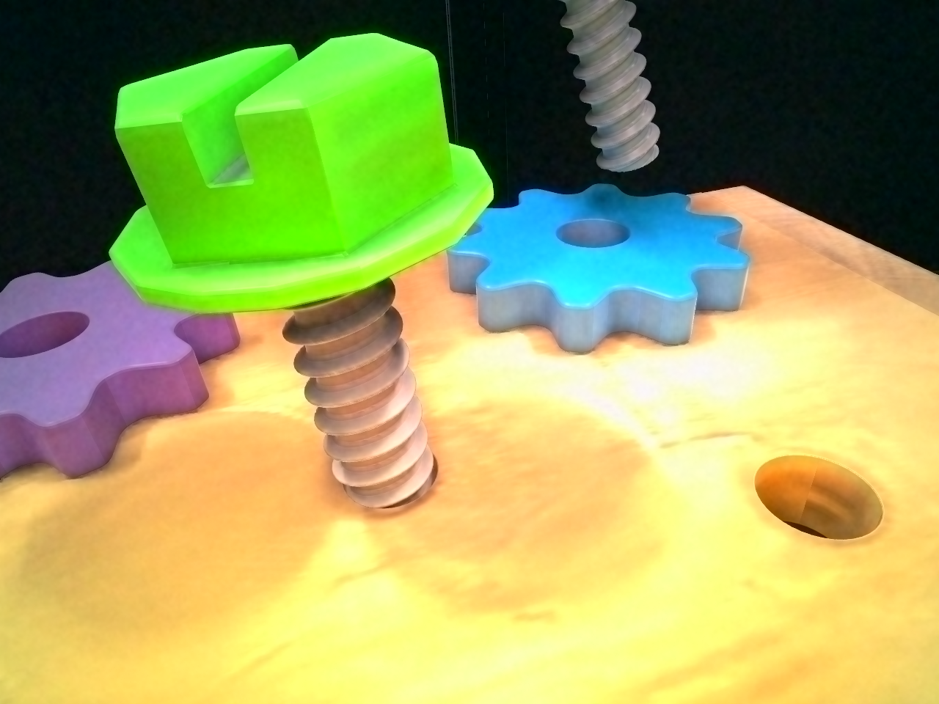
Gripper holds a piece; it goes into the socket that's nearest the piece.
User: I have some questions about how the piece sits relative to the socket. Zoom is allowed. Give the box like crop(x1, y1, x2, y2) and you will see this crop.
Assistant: crop(450, 0, 870, 420)
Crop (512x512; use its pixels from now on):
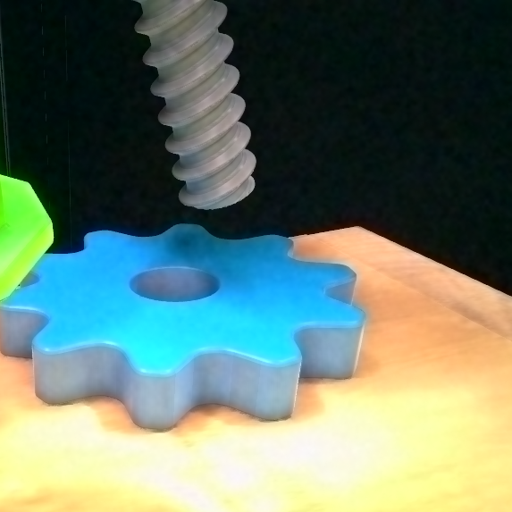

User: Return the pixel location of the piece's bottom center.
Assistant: (217, 195)

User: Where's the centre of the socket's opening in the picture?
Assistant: (174, 282)

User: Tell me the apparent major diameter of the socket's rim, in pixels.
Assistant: 90 px

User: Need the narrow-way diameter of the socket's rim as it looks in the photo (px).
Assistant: 35 px

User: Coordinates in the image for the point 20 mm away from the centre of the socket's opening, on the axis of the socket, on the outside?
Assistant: (180, 144)

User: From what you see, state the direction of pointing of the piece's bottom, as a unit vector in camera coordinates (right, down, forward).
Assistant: [0.35, 0.73, 0.58]

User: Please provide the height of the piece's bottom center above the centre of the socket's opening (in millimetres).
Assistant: 11.3 mm

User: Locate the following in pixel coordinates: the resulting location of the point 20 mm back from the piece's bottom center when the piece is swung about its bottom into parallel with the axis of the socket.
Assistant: (228, 44)

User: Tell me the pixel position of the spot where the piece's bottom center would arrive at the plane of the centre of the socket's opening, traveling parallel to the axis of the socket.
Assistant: (211, 269)

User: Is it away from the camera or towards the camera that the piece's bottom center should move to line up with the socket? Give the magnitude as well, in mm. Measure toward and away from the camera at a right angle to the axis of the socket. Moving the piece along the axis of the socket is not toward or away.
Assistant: towards, 5.7 mm

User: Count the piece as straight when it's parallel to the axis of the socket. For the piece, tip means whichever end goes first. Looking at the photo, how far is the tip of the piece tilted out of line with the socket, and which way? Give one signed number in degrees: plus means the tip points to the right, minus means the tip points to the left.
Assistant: 16°

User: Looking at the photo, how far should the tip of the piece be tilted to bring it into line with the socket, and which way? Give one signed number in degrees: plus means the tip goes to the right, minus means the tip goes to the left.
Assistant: -16°

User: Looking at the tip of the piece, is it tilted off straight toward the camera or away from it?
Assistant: Away

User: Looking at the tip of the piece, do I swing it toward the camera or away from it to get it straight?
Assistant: Toward
